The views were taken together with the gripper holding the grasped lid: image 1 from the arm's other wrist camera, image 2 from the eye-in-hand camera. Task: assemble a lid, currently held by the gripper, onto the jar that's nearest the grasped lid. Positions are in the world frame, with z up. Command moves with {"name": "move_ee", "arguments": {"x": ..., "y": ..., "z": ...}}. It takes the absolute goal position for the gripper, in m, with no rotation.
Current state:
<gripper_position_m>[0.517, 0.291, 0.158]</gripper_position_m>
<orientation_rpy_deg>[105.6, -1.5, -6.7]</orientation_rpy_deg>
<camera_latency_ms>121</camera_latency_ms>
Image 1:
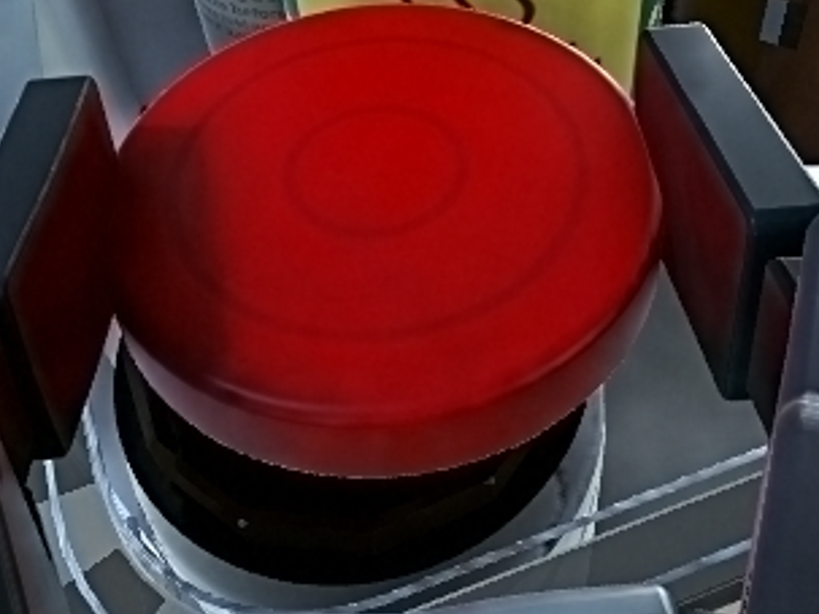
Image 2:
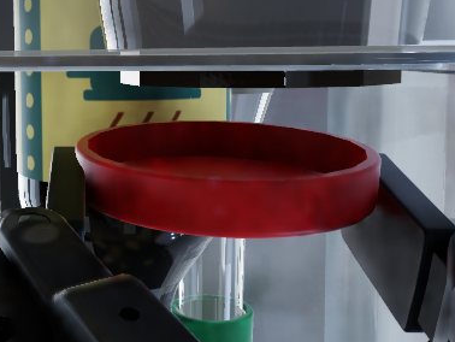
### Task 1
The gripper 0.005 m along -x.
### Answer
{"name": "move_ee", "arguments": {"x": 0.512, "y": 0.291, "z": 0.158}}
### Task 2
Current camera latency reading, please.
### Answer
121 ms
